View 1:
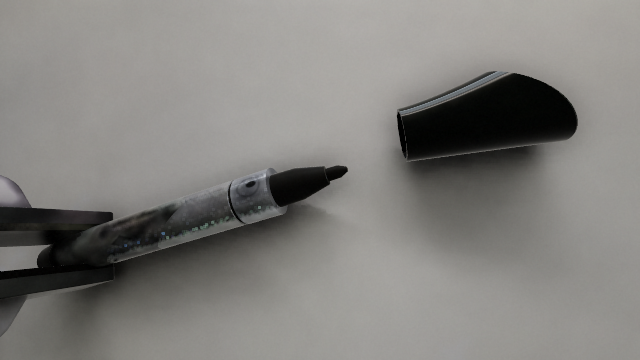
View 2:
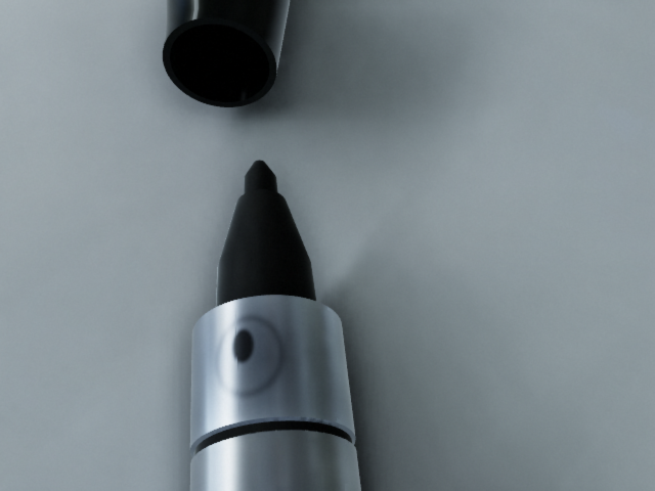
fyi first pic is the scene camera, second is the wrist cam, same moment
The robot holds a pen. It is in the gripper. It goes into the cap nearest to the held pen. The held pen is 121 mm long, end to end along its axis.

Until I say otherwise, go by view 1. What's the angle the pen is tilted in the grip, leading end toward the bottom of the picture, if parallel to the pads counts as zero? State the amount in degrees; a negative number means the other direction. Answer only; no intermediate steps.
0
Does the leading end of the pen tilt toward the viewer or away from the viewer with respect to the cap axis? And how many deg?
Away, 2 deg
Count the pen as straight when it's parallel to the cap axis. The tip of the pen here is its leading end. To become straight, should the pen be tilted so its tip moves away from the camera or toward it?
It should be tilted so its tip moves toward the camera.
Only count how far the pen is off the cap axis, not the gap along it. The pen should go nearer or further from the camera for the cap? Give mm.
Further, 1.9 mm.
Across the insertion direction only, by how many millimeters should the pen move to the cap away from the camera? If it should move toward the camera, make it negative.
+1.9 mm
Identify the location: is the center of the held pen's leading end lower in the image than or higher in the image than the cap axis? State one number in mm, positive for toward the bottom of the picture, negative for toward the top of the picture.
6.7
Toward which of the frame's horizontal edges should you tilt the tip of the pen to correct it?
Toward the bottom edge
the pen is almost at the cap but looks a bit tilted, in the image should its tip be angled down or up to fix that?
its tip should be angled down.
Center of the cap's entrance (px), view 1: (401, 135)
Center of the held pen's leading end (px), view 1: (348, 168)
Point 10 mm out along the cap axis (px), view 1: (368, 142)
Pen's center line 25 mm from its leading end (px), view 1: (274, 191)
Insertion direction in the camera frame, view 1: [0.96, -0.17, -0.22]
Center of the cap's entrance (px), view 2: (220, 65)
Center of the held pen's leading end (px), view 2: (259, 162)
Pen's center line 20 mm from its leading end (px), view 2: (266, 301)
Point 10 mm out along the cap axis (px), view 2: (210, 116)
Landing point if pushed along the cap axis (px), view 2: (270, 69)
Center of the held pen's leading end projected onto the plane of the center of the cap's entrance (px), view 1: (406, 157)
